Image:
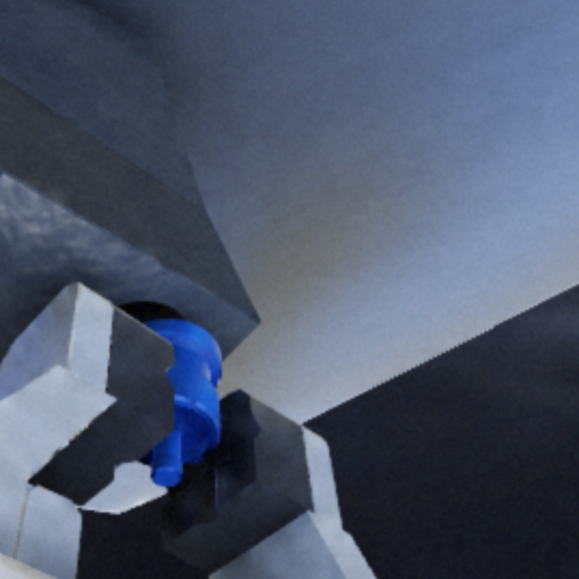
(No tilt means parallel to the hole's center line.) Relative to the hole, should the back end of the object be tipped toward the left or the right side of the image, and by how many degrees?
Toward the right side, 14 degrees
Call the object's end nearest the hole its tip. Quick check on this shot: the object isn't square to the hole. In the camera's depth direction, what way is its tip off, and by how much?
Away from the camera, 3°
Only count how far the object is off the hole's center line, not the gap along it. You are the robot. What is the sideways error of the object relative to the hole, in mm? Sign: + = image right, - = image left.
+3.9 mm
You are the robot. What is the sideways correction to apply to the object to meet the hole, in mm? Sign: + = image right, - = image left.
-3.9 mm
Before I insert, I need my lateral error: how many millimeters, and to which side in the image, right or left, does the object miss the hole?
3.9 mm, right
